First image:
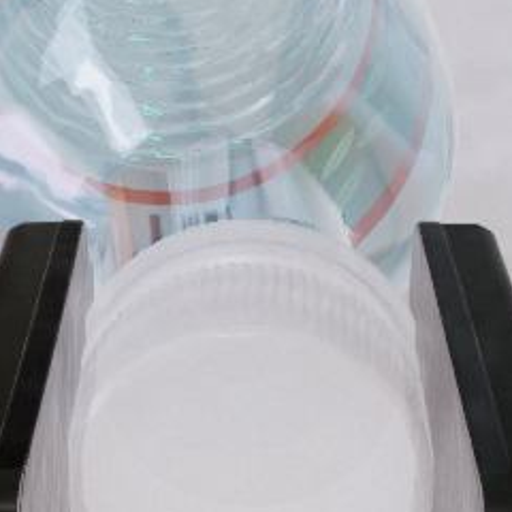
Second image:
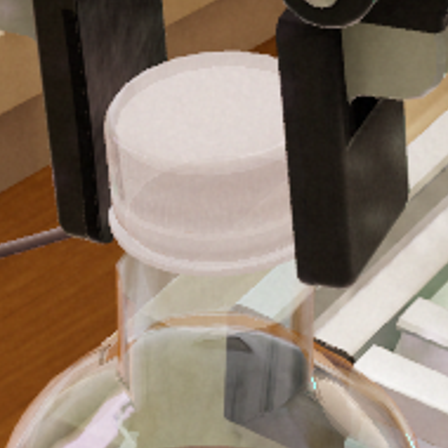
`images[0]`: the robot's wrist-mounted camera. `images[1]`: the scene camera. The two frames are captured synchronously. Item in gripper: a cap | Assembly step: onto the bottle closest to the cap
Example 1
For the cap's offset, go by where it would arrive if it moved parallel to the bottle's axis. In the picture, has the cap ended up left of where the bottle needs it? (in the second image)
No

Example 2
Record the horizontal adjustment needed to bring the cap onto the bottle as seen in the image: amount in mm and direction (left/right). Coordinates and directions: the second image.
0.8 mm left

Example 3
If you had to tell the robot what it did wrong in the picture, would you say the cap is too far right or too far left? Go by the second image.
I'd say it's too far right.

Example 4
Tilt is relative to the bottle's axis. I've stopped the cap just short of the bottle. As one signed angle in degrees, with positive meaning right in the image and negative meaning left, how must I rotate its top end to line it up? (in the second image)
6°

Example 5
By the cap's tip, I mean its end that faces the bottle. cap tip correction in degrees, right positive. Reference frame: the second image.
-6

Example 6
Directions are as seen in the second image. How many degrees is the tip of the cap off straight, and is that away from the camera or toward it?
3°, toward the camera

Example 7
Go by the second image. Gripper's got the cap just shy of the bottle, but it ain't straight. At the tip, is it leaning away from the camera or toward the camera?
Toward

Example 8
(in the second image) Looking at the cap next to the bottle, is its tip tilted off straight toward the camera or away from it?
Its tip is tilted off toward the camera.

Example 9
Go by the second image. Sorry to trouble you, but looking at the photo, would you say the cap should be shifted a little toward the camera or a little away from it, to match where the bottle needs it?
toward

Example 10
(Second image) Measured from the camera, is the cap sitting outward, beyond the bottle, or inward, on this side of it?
Outward
